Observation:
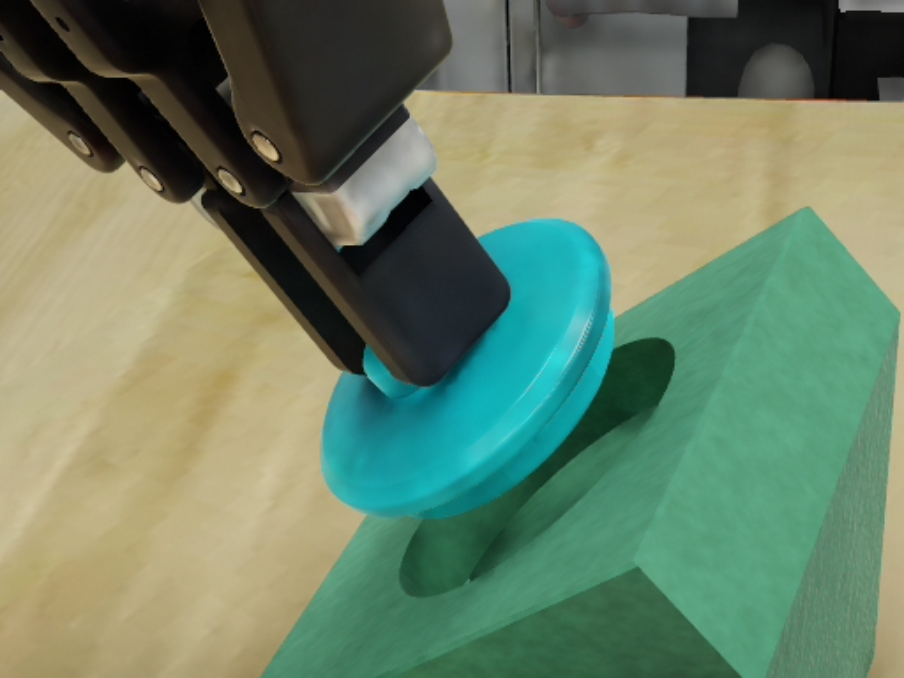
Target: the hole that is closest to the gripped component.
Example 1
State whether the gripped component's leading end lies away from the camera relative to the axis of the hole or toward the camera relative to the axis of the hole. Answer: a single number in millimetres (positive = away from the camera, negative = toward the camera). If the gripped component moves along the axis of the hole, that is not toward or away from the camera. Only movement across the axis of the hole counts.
-7.3
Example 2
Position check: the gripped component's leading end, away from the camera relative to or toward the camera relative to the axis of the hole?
Toward
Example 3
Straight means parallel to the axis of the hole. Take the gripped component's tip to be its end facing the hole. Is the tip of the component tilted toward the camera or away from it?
away
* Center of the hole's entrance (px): (533, 463)
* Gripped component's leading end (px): (494, 396)
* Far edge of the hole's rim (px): (501, 428)
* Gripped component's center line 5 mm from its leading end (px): (474, 377)
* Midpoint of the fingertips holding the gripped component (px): (428, 335)
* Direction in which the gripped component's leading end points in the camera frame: [0.64, 0.60, 0.48]
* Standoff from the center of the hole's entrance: 14.7 mm
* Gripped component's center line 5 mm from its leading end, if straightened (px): (473, 373)
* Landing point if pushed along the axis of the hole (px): (555, 461)
